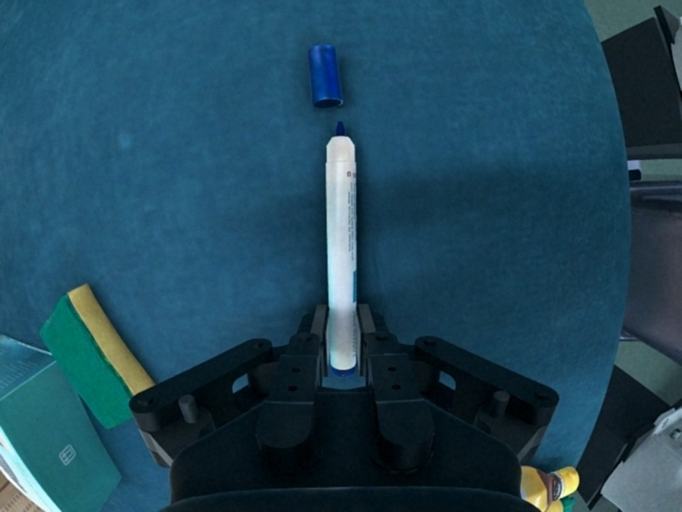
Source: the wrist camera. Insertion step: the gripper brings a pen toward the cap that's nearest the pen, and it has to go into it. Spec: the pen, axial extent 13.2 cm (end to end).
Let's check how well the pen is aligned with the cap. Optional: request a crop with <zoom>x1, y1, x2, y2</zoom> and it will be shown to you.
<zoom>300, 80, 410, 190</zoom>
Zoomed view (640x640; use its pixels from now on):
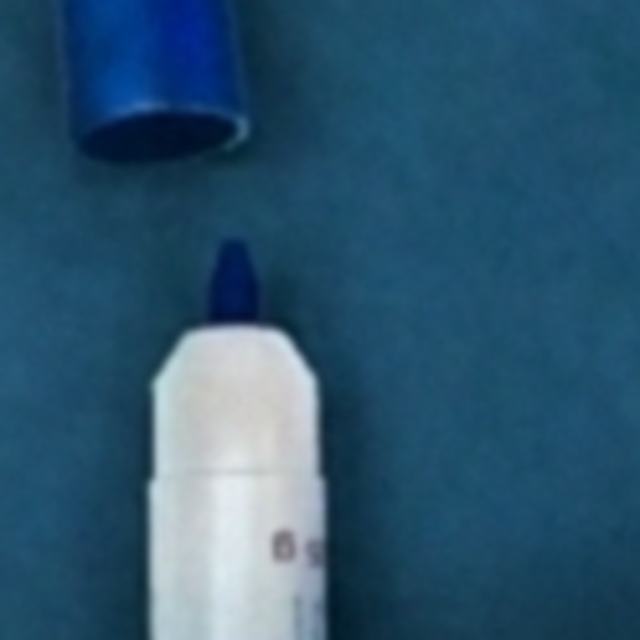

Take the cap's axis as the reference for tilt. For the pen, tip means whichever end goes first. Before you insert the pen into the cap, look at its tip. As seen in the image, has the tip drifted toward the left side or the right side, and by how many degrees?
The right side, 5 degrees

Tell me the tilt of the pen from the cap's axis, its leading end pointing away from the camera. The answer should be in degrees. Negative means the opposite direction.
-1

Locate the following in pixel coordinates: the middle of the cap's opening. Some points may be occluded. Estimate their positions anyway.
(158, 138)

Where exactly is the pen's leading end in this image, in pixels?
(233, 242)

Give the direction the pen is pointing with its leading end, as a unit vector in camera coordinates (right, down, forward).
[-0.01, -0.98, -0.21]

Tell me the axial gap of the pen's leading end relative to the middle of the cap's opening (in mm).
10.0 mm

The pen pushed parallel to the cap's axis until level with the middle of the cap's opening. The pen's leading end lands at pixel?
(220, 129)
